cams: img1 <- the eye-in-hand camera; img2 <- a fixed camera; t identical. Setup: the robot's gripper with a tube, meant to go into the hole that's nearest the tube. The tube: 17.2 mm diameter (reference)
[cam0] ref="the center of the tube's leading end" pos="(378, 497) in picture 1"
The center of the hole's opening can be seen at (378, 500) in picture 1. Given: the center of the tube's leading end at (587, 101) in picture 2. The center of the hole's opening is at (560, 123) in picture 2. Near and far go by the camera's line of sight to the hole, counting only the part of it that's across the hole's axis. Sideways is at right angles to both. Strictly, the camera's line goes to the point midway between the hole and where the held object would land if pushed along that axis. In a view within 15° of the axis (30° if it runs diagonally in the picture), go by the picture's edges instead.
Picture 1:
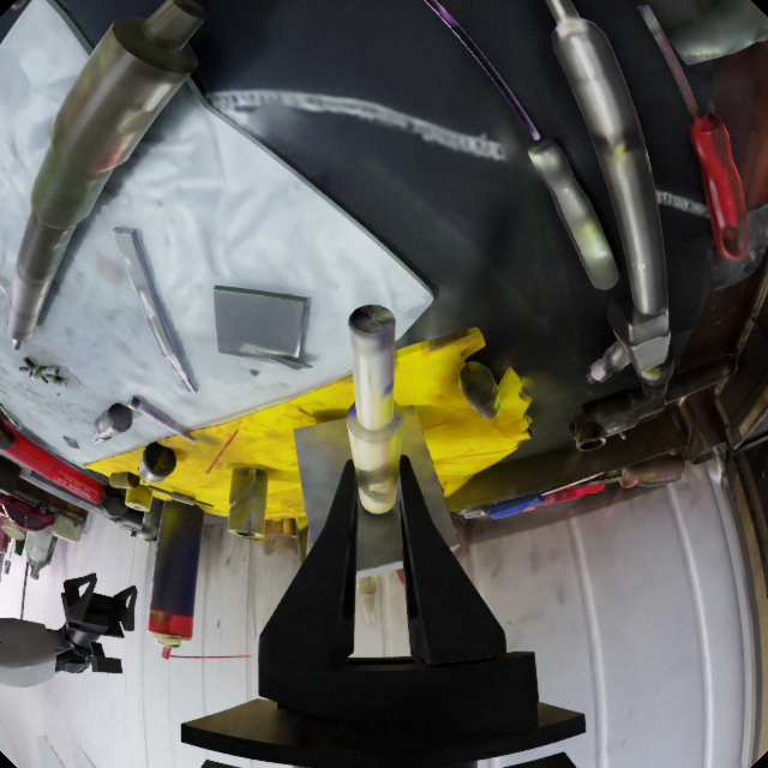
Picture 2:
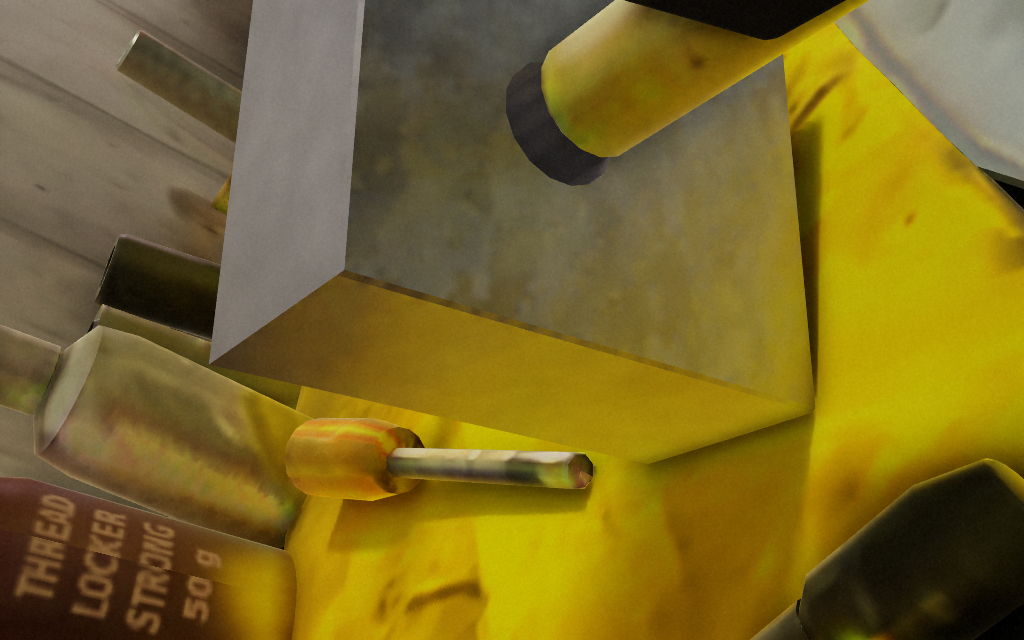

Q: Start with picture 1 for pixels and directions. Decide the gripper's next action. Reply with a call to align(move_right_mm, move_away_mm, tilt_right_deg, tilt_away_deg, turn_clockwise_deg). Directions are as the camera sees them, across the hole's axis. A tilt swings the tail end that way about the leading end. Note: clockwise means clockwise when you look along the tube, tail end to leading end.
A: align(0.2, 0.2, 1, -1, 0)

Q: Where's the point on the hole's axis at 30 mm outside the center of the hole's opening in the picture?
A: (378, 480)

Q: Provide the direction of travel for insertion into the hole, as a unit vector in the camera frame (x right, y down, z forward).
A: [-0.02, 0.57, 0.82]

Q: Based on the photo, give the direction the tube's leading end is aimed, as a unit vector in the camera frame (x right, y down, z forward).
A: [0.00, 0.58, 0.81]

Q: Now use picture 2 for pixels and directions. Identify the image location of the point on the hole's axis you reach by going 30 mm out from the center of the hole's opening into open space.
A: (710, 18)

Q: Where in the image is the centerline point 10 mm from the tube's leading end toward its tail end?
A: (636, 67)

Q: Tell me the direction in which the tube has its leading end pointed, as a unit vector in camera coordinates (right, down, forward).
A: [-0.60, 0.31, 0.74]

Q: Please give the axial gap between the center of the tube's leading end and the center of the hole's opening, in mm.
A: 6.3

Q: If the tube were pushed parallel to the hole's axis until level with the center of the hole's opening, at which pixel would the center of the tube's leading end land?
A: (559, 121)

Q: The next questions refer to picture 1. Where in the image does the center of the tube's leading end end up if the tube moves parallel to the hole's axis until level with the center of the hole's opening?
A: (378, 500)
